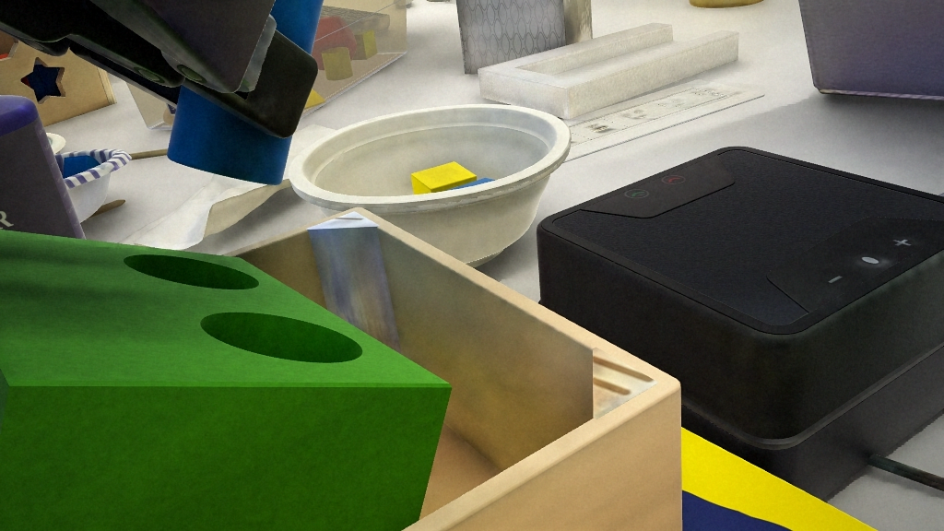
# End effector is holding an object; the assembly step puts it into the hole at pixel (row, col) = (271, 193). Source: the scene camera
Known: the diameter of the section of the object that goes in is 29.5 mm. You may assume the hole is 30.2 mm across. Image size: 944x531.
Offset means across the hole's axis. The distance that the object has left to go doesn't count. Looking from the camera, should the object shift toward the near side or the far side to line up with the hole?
Near side

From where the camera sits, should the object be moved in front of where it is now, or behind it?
in front

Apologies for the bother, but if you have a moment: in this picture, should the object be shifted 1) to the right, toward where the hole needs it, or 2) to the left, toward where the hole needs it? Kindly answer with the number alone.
2
